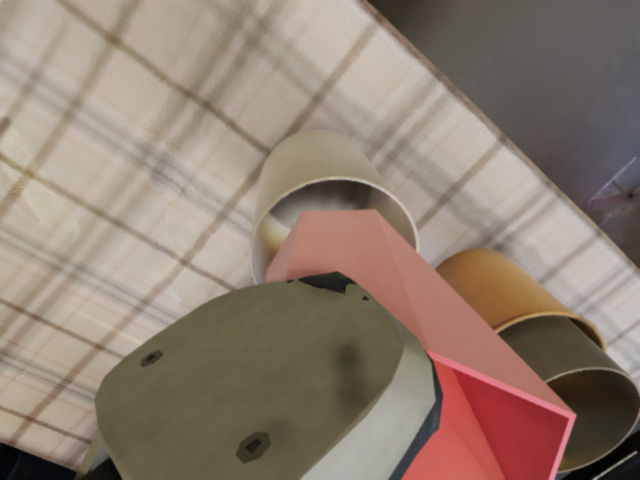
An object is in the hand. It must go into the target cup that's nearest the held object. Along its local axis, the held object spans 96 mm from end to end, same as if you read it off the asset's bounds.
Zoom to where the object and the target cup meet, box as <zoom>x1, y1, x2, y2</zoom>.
<zoom>210, 70, 540, 400</zoom>
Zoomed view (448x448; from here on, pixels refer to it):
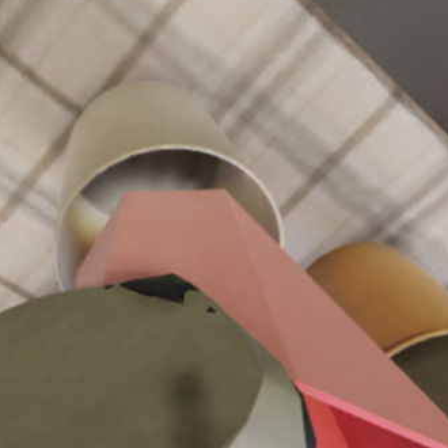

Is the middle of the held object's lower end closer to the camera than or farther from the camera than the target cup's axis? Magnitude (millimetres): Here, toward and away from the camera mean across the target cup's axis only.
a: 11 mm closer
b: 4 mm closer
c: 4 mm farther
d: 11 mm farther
b

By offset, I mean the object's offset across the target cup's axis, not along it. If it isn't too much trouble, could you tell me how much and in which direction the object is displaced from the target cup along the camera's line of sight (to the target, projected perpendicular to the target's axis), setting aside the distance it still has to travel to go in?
4 mm toward the camera

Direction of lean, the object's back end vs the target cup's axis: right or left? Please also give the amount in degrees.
1° right

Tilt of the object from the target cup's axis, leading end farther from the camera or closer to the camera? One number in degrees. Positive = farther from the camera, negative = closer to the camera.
+1

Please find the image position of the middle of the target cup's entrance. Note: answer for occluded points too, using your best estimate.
[169, 255]

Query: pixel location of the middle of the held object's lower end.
[172, 266]

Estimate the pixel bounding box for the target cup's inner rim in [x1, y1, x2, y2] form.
[56, 149, 279, 346]

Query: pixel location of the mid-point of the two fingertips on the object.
[313, 419]

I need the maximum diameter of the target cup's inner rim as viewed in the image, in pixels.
225

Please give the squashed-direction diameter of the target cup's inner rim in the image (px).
194

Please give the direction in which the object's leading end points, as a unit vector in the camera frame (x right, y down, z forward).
[-0.12, -0.43, 0.90]

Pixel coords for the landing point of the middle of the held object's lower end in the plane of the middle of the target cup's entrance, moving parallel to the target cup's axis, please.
[166, 245]
